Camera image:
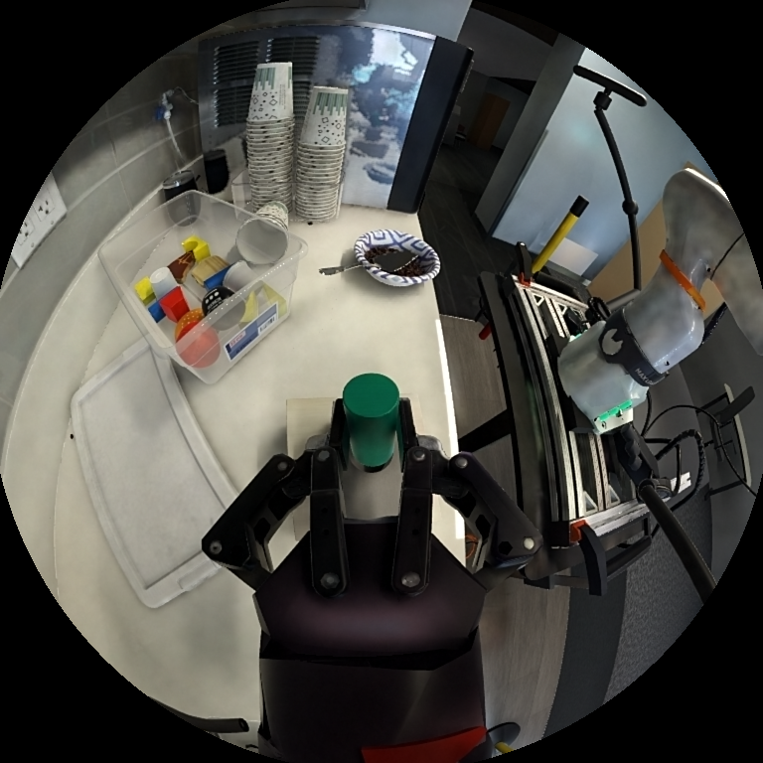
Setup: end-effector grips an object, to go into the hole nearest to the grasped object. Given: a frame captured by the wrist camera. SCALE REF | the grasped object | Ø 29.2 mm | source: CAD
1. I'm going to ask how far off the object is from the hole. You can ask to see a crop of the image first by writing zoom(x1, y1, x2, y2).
zoom(310, 370, 450, 510)
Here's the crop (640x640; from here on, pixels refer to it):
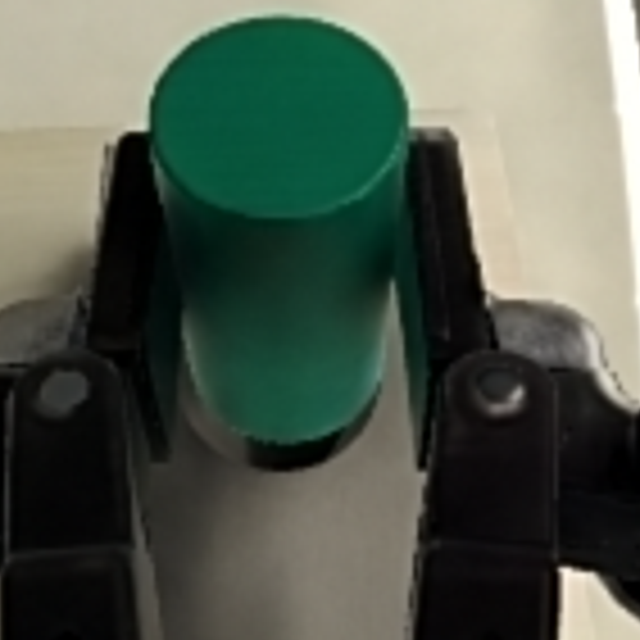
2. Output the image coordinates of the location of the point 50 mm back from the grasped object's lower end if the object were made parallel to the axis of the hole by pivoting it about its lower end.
(359, 259)
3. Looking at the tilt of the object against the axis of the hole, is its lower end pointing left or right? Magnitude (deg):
Right, 10°
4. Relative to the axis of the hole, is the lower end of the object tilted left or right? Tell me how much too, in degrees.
Right, 10°
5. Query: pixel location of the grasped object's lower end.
(286, 356)
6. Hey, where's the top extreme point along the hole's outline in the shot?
(279, 267)
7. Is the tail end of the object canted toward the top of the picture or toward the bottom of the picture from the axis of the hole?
Up
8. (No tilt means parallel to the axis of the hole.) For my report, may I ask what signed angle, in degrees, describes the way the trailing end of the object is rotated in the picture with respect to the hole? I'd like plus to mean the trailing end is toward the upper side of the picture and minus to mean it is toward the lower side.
+13°
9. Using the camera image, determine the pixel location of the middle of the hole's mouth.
(278, 367)
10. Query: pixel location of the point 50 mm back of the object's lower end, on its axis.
(280, 167)
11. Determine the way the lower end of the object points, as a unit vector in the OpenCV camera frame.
[-0.01, 0.65, 0.76]
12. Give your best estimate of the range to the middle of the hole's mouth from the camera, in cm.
19.6 cm
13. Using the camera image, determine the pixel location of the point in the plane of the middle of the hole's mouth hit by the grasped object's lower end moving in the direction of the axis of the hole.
(278, 367)
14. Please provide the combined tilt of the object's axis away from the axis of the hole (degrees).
17°
